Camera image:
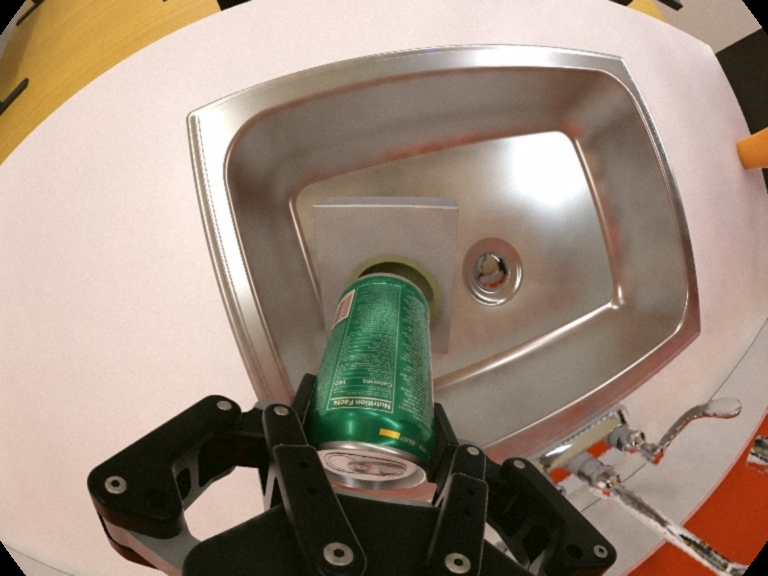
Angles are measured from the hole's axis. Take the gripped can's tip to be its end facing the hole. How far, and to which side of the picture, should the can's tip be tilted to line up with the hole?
8.3° to the right
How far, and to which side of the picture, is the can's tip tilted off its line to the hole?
8.3° to the left
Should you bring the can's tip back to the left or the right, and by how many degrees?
The right, 8.3°
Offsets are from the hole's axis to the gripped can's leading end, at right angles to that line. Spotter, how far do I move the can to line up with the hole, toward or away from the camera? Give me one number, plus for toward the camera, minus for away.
-12.2 mm
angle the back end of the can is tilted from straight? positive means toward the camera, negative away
-10.0°
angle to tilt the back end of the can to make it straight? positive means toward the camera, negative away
+10.0°
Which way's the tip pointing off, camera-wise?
Toward the camera.
